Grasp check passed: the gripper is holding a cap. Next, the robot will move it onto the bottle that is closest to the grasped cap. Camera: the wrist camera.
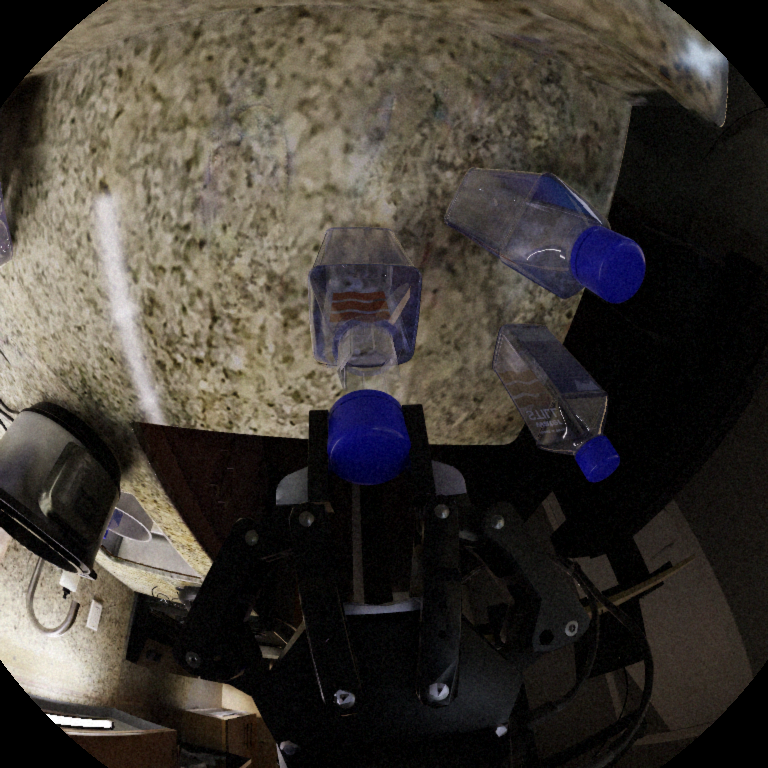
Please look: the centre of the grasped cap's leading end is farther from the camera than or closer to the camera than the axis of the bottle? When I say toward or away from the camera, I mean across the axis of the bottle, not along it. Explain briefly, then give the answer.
Leading end at (366, 421), bottle at (369, 374)
Gap along the axis ≈ 10.4 mm
Pushed straight on, it lands at (365, 405)
Its miss has a component of 29.9 px farther from the camera
Scale that way ≈ 1.89 px/mm
Offset = 29.9 / 1.89 = 15.8 mm
Answer: Farther
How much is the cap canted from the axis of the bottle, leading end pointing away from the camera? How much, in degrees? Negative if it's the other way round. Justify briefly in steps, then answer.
Leading end at (366, 421)
20 mm back along its center line: (369, 456)
If it were straight, that would be at (369, 459)
The difference has a component of 3.0 px closer to the camera
At about 1.76 px/mm, that's 3.0 / 1.76 = 1.7 mm
Its rear end leans asin(1.7 / 20) = 5° that way, so its leading end points farther from the camera
Answer: 5
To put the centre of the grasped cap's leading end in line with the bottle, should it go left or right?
Right
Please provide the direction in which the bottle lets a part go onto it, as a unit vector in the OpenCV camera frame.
[-0.09, -0.60, 0.79]
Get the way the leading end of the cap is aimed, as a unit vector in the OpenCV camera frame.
[-0.10, -0.53, 0.84]
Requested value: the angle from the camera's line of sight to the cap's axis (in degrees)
39 deg
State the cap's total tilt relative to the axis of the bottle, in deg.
5 deg
